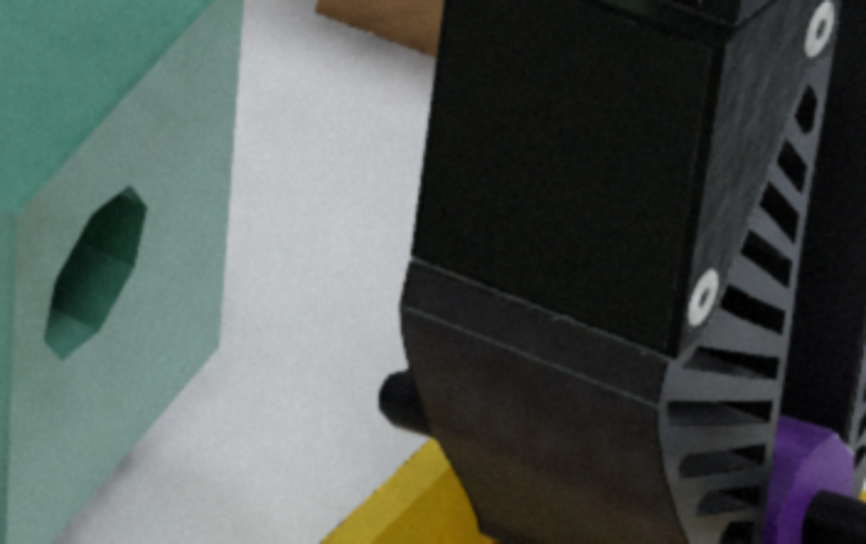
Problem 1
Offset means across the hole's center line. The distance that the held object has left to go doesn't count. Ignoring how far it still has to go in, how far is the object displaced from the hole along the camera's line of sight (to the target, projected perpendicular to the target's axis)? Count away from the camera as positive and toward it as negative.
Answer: +2 mm

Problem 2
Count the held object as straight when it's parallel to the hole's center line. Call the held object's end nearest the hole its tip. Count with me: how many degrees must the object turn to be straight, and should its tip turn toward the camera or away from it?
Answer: 9.8 degrees, toward the camera.

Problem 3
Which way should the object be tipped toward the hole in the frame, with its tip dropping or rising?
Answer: rising

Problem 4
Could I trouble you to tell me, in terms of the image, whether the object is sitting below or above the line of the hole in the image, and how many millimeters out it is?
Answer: Above, 2 mm
